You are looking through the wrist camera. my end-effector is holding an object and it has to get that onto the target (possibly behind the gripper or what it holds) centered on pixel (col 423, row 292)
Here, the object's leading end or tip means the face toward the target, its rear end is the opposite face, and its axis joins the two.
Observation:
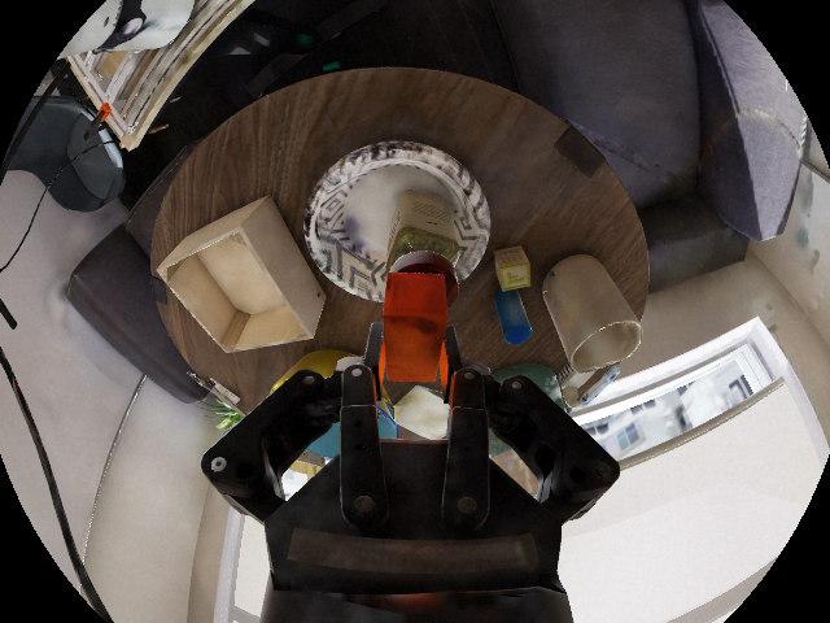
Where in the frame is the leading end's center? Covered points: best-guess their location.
[413, 311]
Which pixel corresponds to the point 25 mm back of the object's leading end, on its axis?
[413, 348]
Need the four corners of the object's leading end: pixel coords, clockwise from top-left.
[387, 271], [444, 273], [434, 342], [390, 341]
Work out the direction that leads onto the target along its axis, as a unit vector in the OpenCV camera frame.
[0.00, -0.69, 0.72]
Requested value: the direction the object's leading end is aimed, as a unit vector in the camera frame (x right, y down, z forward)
[0.01, -0.75, 0.66]
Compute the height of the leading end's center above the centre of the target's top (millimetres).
16.9 mm
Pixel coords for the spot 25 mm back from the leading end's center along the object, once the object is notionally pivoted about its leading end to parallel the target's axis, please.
[413, 345]
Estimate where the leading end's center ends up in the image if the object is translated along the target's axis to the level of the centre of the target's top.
[414, 292]
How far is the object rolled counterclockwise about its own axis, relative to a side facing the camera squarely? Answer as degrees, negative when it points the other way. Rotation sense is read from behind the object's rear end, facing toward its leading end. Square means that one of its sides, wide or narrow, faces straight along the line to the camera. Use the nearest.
-1
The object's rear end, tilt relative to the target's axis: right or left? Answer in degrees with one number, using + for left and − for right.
1
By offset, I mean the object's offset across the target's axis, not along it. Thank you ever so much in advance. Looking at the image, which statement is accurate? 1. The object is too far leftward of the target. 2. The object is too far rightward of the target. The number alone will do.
1
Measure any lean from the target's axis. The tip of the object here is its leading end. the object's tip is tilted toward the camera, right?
yes
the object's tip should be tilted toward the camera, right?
no
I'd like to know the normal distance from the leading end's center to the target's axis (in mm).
5.5 mm
